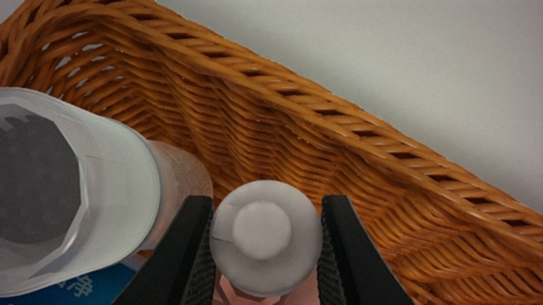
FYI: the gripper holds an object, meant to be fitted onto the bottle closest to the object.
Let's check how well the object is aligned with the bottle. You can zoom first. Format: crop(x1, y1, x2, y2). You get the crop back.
crop(110, 55, 360, 305)
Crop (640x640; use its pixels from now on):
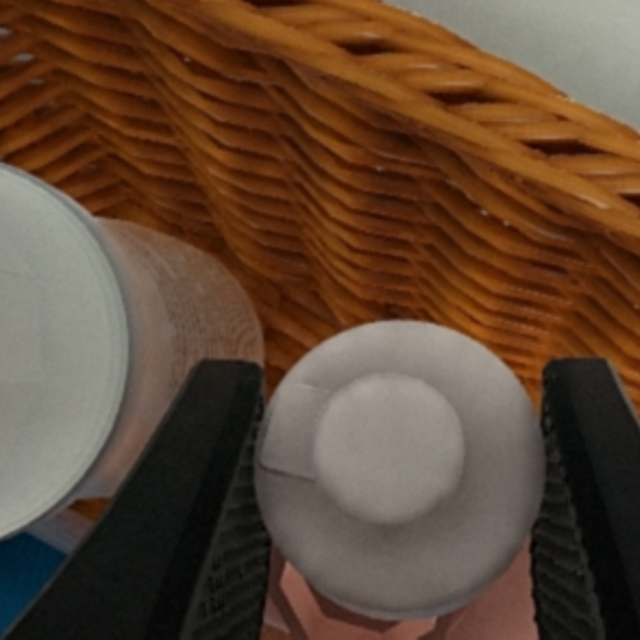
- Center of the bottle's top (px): [366, 575]
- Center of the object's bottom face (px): [403, 485]
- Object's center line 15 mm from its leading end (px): [398, 456]
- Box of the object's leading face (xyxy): [271, 358, 535, 622]
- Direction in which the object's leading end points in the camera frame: [0.02, 0.34, 0.94]
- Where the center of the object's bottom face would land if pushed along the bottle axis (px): [405, 480]
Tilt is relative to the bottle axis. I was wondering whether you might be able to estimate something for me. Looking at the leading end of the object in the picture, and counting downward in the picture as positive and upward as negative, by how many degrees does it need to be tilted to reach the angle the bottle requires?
-15°
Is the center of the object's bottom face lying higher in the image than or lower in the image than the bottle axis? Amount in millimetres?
Higher, 10 mm
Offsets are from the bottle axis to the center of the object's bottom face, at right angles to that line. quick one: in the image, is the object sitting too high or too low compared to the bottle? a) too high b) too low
a
